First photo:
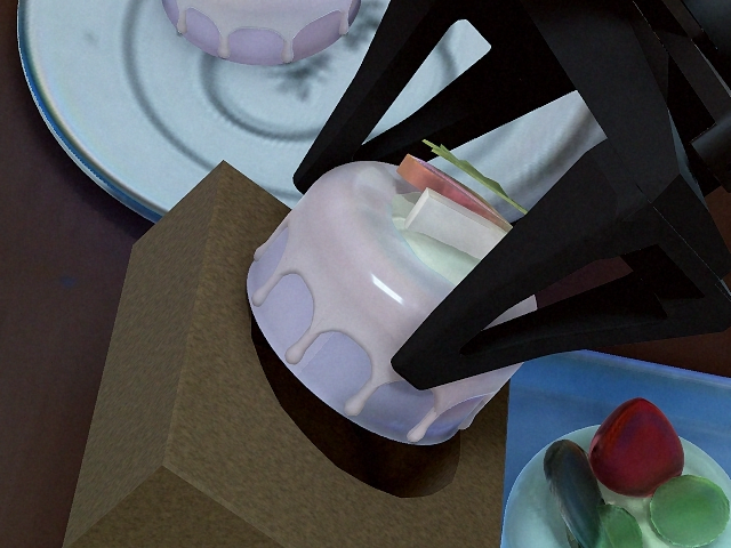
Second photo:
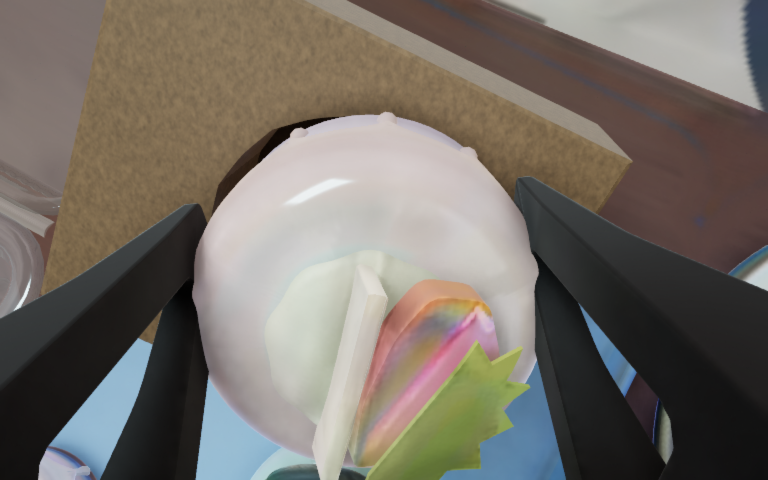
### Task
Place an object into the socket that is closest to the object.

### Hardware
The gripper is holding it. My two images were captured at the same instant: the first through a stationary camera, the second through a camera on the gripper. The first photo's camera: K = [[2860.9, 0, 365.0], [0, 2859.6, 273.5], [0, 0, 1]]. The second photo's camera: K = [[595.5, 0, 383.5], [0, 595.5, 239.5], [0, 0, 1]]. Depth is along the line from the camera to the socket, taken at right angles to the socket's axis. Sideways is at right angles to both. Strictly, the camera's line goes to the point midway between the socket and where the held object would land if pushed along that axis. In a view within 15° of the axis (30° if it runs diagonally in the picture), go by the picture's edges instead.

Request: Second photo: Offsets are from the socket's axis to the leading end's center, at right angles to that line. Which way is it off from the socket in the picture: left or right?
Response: Right

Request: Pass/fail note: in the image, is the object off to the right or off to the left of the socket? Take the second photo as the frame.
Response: Off to the right

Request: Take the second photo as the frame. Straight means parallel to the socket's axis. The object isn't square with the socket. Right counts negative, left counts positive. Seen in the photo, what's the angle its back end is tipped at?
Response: -6°

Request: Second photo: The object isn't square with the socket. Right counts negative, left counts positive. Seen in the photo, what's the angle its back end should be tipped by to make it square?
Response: 6°

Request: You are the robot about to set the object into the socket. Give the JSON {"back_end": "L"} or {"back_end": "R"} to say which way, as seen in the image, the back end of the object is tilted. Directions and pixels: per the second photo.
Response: {"back_end": "R"}

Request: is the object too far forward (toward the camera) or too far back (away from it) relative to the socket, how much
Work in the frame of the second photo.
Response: too far forward, 4.8 mm

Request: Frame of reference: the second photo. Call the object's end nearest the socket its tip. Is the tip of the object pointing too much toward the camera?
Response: No

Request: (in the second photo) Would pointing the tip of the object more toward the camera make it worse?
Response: No

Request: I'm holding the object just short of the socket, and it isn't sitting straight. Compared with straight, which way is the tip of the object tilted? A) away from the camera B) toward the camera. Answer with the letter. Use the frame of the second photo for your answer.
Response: A
